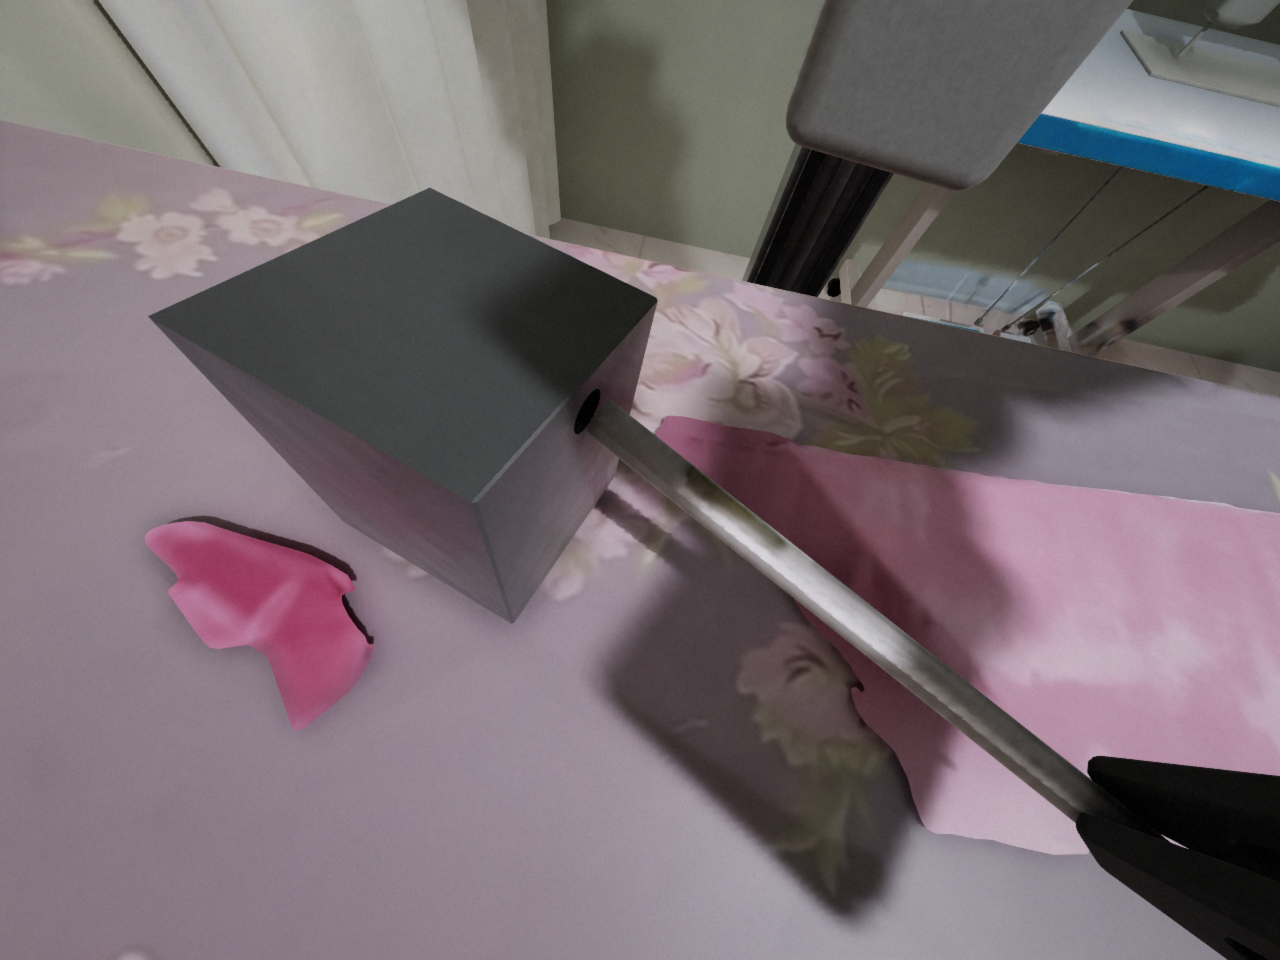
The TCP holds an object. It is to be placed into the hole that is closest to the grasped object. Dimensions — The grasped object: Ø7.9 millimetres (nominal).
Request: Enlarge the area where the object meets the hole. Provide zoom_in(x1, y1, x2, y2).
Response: zoom_in(540, 310, 720, 490)
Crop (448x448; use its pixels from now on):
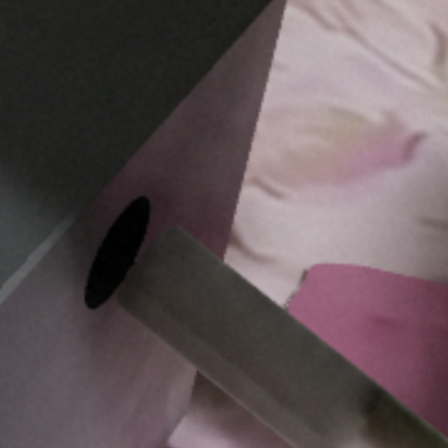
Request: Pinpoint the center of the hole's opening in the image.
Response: (118, 253)
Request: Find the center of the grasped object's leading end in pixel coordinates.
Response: (147, 265)
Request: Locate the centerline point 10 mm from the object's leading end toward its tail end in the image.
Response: (246, 344)
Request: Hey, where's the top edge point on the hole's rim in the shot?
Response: (147, 196)
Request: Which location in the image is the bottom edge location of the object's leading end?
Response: (116, 305)
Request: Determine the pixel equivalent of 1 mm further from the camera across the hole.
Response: 3.8
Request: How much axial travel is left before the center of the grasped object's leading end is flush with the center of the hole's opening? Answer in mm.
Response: 1.9 mm
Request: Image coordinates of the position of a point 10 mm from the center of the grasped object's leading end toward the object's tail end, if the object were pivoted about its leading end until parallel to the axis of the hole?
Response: (258, 324)
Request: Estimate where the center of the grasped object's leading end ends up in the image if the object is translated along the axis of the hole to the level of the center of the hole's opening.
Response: (126, 254)
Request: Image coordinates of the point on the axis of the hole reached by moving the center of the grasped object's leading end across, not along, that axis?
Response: (139, 264)
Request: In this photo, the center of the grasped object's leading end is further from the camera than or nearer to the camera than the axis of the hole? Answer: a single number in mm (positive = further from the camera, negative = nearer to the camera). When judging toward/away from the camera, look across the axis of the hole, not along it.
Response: 2.0
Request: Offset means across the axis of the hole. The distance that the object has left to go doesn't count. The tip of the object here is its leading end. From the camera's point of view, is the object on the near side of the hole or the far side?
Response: The far side.
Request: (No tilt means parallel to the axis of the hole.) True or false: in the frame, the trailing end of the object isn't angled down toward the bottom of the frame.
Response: False
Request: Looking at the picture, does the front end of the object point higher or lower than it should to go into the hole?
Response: higher
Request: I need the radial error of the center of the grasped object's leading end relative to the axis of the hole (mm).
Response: 2.0
